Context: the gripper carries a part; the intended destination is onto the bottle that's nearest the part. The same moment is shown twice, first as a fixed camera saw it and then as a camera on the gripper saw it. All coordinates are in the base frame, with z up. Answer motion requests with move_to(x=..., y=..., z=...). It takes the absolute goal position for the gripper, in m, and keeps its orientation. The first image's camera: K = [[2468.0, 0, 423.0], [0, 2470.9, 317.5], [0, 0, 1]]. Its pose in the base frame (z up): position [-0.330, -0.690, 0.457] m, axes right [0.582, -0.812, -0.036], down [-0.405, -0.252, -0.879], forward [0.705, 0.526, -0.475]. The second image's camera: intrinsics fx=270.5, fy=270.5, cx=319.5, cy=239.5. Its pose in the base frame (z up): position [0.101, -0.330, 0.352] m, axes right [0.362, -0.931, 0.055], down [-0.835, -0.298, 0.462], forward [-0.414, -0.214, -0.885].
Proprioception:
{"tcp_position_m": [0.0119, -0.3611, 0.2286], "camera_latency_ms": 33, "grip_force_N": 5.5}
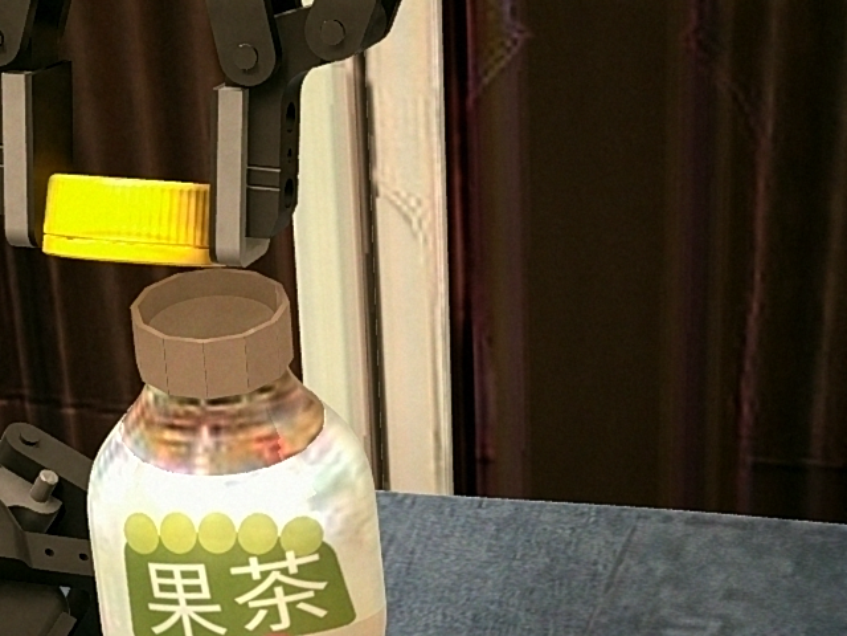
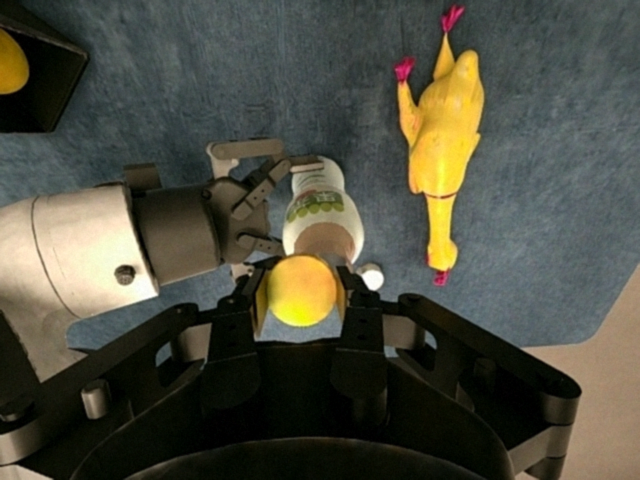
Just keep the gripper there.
move_to(x=0.0119, y=-0.3611, z=0.2286)
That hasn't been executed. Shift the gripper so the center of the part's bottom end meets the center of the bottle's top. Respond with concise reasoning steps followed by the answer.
Now at [0.0119, -0.3611, 0.2286]
Move by [0.0065, -0.0141, -0.0097]
x: 0.0119 + 0.0065 = 0.0184
y: -0.3611 - 0.0141 = -0.3752
z: 0.2286 - 0.0097 = 0.2189
Final answer: move_to(x=0.0184, y=-0.3752, z=0.2189)
